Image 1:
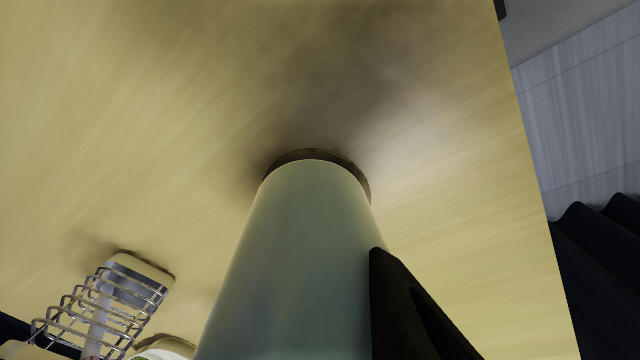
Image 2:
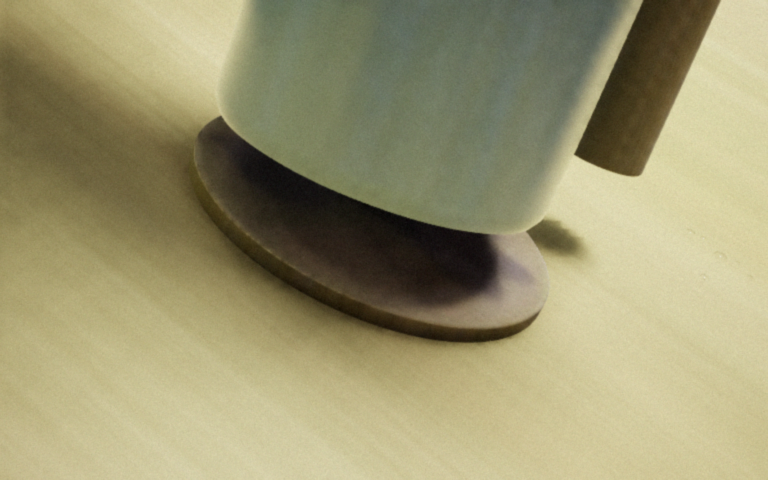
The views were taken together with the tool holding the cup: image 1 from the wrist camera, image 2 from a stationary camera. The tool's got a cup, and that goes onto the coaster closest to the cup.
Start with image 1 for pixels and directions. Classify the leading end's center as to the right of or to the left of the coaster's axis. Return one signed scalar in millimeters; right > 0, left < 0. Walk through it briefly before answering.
Leading end at [311, 206], coaster at [314, 201]
Gap along the axis ≈ 13.1 mm
Pushed straight on, it lands at [313, 196]
Its miss has a component of 2.0 px left
Scale that way ≈ 1.25 px/mm
Offset = 2.0 / 1.25 = 1.6 mm
Answer: -1.6

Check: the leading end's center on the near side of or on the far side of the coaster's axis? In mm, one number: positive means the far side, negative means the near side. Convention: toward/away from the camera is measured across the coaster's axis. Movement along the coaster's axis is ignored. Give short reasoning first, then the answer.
Image 1: leading end at [311, 206], coaster at [314, 201]
Image 2: leading end at [379, 156], coaster at [377, 207]
Let g be the gap along the axis, d the offset away from image 1's camera, and s the offset to the right in image 1
s ≈ -1.6 mm
In image 1 it looks 4.0 mm out along the axis: 0.61 g + 0.79 d + 0.01 s = 4.0
In image 2 it looks 10.6 mm out along the axis: 0.91 g + 0.12 d + 0.4 s = 10.6
Solving: g = 13.0 mm, d = -5.0 mm
Answer: -5.0

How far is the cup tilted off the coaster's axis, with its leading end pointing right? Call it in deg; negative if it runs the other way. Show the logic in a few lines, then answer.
Leading end at [311, 206]
50 mm back along its center line: [312, 265]
If it were straight, that would be at [297, 264]
The difference has a component of 14.1 px right
At about 1.88 px/mm, that's 14.1 / 1.88 = 7.5 mm
Its tail end leans asin(7.5 / 50) = 9° that way, so its leading end points left
Answer: -9

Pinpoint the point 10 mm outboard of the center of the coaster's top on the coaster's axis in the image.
[312, 209]

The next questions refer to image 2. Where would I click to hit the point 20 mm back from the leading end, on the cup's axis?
[411, 74]

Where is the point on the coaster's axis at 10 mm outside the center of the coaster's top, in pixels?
[394, 171]

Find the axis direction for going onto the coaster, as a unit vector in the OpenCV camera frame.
[-0.39, 0.81, 0.44]

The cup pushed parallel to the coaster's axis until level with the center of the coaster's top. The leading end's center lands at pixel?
[357, 204]
